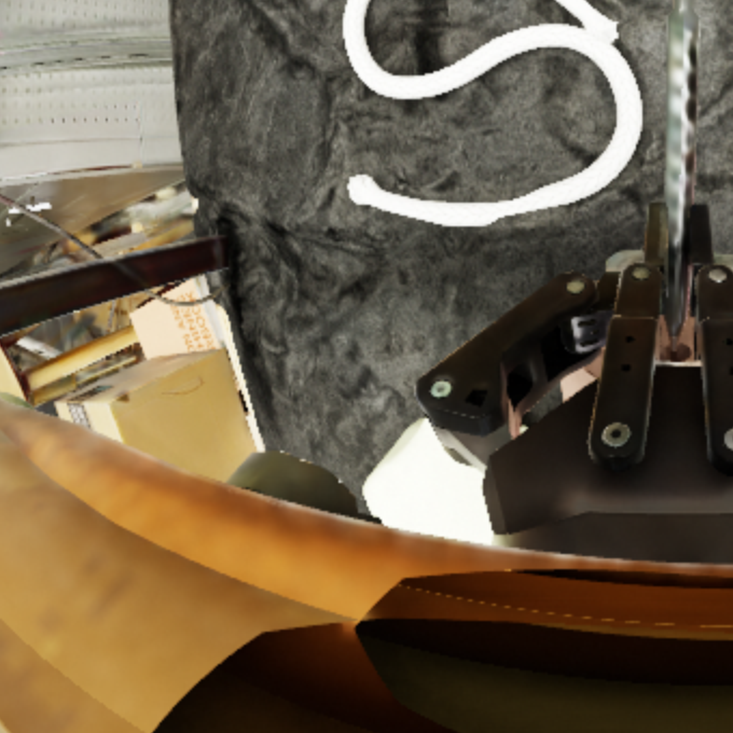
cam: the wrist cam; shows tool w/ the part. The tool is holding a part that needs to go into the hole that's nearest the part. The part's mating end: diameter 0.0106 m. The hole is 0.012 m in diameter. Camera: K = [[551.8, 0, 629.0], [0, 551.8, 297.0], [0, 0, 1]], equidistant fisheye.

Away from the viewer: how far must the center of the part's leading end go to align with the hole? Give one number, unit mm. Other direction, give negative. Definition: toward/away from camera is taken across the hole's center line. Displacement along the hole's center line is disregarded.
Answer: 1.9
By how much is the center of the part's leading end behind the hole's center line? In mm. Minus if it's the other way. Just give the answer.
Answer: -1.9
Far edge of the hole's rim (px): [677, 342]
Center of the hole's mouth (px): [677, 352]
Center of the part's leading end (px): [673, 349]
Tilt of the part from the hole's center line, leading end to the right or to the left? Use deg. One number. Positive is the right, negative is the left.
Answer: -1
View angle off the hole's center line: 49°
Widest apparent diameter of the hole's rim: 29 px
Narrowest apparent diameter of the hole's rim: 19 px
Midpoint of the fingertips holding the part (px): [678, 224]
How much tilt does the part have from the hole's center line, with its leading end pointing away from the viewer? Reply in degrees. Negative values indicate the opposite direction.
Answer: 0
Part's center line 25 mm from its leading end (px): [675, 301]
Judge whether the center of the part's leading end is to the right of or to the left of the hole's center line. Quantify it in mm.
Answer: 1.7 mm left
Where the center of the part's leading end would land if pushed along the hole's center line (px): [673, 355]
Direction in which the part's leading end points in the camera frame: [0.01, 0.81, 0.59]
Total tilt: 1°
